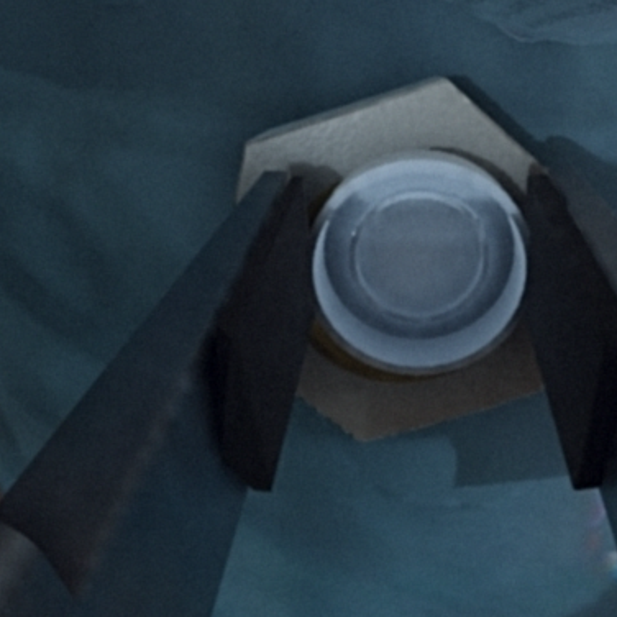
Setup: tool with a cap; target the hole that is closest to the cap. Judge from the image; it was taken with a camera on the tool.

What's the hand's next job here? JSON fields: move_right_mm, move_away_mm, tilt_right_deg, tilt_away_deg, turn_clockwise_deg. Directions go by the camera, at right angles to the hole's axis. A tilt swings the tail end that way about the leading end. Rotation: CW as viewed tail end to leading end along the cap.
{"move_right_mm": -3.3, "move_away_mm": 5.5, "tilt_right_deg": 2, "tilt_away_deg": 1, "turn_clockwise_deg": 0}
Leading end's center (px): (419, 250)
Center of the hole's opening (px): (400, 281)
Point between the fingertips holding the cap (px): (418, 244)
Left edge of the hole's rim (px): (292, 285)
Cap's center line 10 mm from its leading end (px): (419, 269)
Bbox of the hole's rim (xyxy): [292, 175, 508, 374]
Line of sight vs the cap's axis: 16.9°
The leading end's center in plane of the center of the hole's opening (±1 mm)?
Yes
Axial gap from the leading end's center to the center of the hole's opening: 0.6 mm
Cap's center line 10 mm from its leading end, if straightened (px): (421, 269)
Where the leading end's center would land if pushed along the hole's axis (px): (418, 249)
